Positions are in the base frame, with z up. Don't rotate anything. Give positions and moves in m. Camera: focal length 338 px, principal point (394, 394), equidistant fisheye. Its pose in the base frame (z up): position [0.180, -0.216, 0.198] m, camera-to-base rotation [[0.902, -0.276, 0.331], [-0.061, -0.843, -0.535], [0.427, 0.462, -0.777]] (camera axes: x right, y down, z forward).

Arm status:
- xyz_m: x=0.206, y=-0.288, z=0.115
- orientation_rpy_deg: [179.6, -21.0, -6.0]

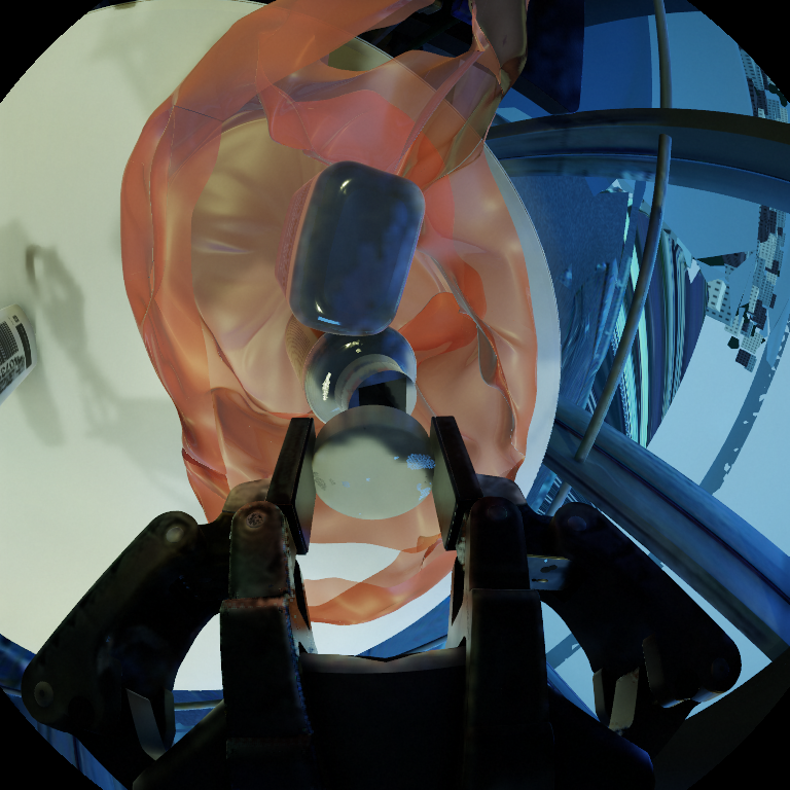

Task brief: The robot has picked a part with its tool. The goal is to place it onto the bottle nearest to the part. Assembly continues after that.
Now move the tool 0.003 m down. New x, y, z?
x=0.206, y=-0.288, z=0.112
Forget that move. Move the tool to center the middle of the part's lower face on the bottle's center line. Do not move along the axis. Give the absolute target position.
x=0.222, y=-0.290, z=0.115
